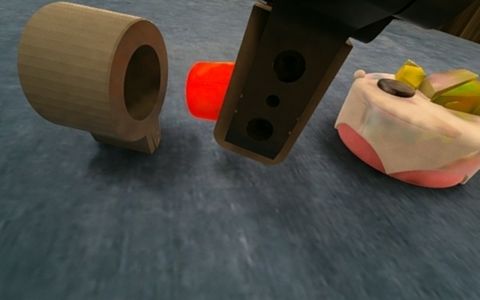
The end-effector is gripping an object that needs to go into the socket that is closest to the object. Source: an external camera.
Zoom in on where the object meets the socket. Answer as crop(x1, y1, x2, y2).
crop(110, 10, 270, 170)
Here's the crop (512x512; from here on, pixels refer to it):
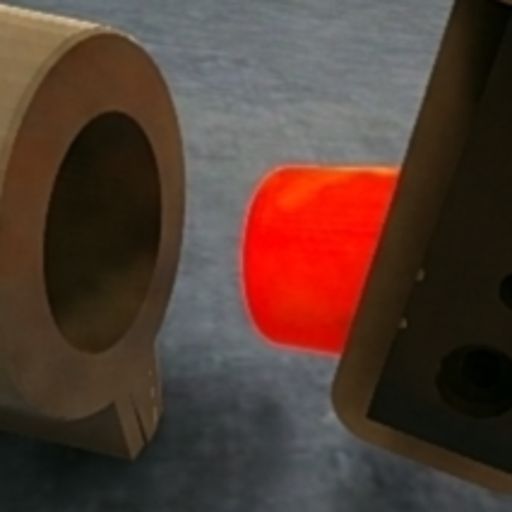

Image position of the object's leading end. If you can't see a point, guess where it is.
(267, 257)

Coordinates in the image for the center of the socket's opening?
(110, 237)

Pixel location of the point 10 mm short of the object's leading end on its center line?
(356, 265)

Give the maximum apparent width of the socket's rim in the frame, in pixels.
245 px

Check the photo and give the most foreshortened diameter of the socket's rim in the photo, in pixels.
115 px

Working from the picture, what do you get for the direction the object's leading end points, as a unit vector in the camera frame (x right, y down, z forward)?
[-0.98, -0.12, 0.14]

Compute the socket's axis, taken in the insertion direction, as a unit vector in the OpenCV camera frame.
[-0.97, -0.22, 0.05]

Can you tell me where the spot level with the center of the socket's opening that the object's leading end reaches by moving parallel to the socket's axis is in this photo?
(123, 225)

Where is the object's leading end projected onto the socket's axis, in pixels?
(258, 270)

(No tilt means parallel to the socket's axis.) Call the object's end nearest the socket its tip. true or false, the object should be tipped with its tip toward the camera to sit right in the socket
true

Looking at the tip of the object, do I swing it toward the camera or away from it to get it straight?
Toward

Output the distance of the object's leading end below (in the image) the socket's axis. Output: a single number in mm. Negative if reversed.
-1.6

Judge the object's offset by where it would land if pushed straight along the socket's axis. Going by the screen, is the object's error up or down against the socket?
The error is up on the screen.

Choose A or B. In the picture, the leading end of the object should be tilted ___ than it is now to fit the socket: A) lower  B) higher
B

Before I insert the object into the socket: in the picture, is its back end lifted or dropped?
Lifted

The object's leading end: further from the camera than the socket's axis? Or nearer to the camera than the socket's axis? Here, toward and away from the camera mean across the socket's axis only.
Further

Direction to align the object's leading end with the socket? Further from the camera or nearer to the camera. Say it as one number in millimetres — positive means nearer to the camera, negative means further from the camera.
+2.7
